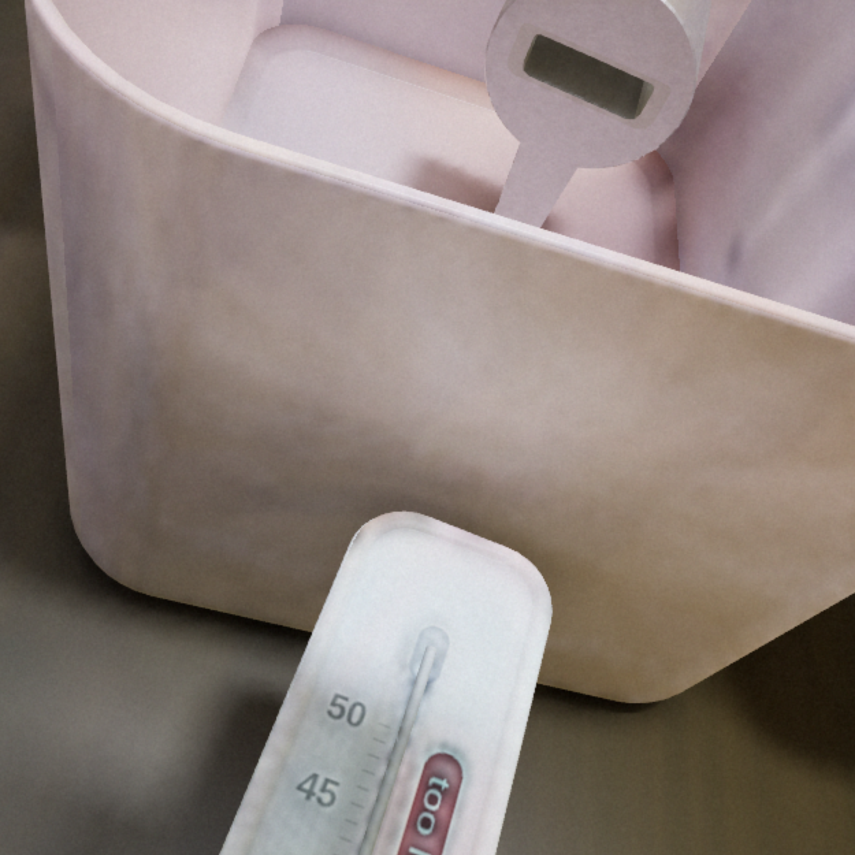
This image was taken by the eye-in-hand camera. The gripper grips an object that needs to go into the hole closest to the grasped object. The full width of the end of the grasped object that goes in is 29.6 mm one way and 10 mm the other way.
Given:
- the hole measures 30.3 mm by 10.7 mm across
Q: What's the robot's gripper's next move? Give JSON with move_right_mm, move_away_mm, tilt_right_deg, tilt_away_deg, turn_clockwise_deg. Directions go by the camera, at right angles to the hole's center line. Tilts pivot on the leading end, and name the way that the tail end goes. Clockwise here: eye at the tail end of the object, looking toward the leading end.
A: {"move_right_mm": -3.8, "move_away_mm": 2.3, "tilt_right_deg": 1, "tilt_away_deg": 1, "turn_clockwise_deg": 3}
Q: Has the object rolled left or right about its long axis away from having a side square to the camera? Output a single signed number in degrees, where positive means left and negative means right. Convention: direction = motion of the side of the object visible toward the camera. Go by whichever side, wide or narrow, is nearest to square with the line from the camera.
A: -5
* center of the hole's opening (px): (586, 78)
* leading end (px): (460, 544)
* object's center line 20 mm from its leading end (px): (420, 666)
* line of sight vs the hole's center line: 30°
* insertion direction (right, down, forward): [0.28, -0.75, 0.60]
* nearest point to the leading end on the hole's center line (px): (433, 544)
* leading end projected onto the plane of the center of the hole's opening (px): (605, 74)
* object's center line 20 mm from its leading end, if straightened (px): (422, 668)
